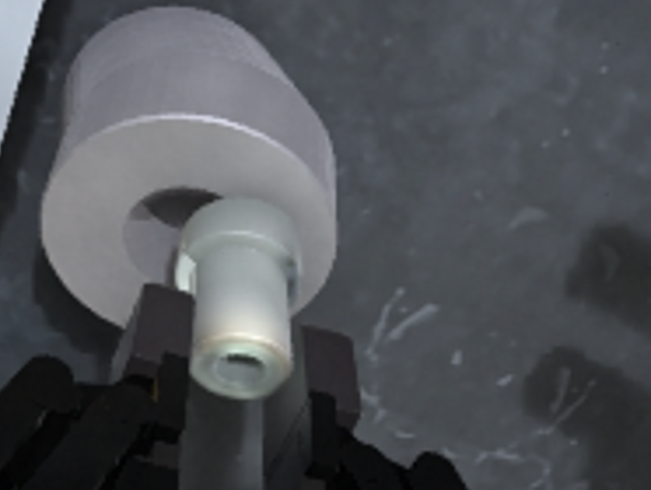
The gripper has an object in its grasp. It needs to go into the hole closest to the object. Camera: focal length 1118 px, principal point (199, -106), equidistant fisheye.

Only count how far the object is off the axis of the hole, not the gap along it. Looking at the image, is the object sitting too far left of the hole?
No

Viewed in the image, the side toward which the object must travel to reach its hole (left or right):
Left

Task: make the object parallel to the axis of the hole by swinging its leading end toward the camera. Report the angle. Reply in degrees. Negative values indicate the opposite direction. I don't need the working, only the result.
-1
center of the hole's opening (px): (186, 240)
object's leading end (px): (241, 244)
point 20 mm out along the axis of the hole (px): (173, 322)
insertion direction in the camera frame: [0.08, -0.37, 0.93]
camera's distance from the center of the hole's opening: 18.7 cm
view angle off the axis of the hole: 40 degrees
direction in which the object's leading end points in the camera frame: [0.10, -0.38, 0.92]

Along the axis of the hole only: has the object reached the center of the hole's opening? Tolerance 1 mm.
yes
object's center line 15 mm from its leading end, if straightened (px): (236, 305)
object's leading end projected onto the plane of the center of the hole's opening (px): (241, 243)
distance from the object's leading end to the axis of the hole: 9.1 mm
